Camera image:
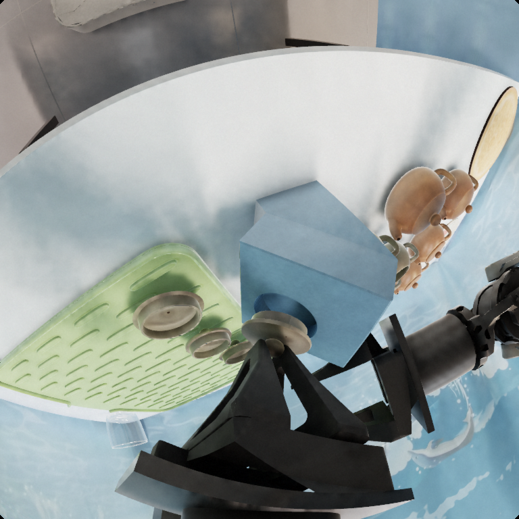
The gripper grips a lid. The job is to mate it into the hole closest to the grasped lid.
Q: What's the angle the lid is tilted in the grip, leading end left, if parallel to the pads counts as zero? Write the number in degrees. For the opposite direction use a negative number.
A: 0
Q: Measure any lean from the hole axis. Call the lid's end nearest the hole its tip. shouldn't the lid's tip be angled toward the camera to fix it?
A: no
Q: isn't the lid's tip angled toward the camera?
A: yes
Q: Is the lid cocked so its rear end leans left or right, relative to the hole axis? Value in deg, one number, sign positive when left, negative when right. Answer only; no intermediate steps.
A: -12
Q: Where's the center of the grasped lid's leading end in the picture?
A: (279, 325)
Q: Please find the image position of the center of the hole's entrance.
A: (284, 318)
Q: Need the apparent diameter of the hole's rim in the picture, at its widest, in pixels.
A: 69
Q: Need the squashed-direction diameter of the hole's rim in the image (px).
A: 38
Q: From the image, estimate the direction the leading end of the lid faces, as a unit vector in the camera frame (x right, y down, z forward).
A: [0.29, -0.72, 0.63]
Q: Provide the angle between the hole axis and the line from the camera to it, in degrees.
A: 57
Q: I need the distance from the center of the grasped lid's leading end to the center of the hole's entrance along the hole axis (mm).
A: 6.9
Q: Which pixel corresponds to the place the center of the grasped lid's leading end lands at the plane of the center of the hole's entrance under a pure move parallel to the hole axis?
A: (284, 317)
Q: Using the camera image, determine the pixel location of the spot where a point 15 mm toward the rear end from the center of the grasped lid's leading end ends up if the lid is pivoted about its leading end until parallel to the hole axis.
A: (268, 344)
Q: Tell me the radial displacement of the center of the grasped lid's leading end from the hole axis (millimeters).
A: 0.5
